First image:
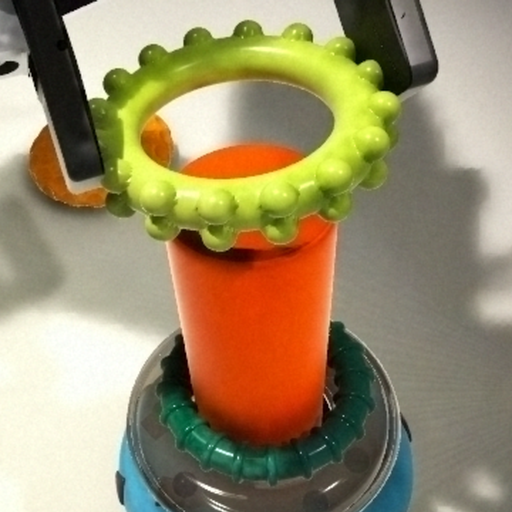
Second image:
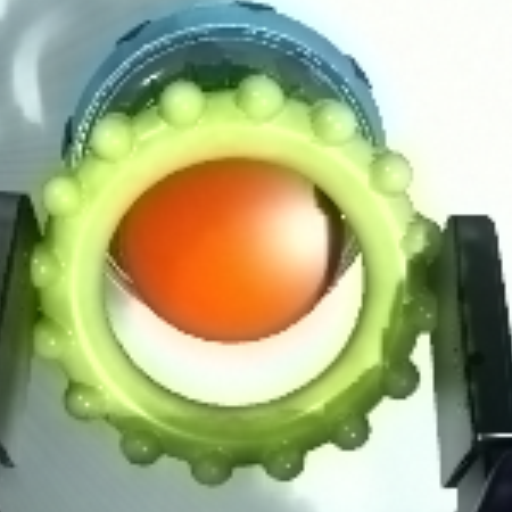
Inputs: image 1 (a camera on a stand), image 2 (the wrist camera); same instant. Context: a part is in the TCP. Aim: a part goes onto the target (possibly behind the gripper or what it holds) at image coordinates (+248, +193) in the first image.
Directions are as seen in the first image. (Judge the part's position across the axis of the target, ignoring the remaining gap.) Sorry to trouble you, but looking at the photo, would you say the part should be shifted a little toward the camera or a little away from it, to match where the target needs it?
toward
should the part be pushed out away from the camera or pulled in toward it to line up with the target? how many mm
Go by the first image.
pulled in toward the camera, 4.5 mm
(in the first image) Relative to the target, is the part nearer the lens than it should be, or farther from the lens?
Farther
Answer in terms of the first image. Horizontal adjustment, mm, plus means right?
1.8 mm
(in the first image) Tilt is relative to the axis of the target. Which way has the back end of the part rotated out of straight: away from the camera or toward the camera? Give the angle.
Away from the camera, 2.0°
